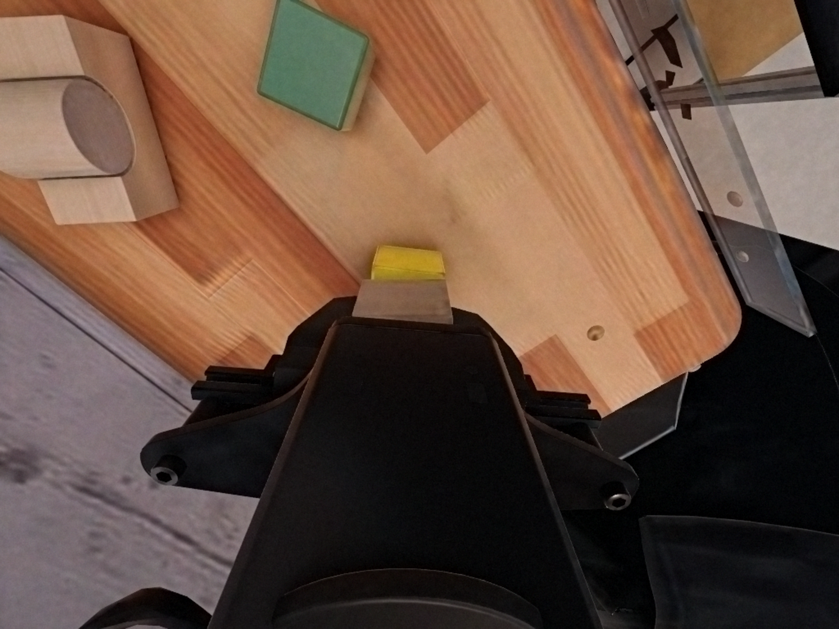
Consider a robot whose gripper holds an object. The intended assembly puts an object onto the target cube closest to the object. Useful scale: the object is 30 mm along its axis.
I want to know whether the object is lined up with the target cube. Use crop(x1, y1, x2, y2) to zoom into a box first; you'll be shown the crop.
crop(350, 250, 510, 410)
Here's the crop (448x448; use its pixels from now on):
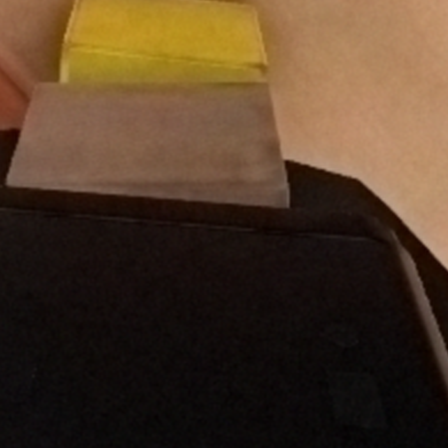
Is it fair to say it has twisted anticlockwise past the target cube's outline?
Yes
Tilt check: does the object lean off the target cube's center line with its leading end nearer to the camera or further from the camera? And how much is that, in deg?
1 deg nearer
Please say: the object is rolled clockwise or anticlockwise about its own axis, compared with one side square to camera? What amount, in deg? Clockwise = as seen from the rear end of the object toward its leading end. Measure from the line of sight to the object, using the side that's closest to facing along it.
3 deg anticlockwise
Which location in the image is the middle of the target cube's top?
(155, 147)
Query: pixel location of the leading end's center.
(154, 180)
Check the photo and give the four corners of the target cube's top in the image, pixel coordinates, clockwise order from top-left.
(60, 42), (271, 65), (242, 243), (47, 224)
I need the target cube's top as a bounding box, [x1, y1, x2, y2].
[47, 42, 271, 243]
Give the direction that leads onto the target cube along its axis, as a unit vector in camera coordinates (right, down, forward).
[-0.02, -0.43, 0.90]
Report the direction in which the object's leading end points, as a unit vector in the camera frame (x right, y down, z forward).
[-0.01, -0.46, 0.89]
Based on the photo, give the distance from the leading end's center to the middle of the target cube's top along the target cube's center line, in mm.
11.7
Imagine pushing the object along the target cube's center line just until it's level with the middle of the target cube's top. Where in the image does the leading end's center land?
(155, 145)
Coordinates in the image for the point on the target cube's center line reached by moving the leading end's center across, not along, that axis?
(154, 182)
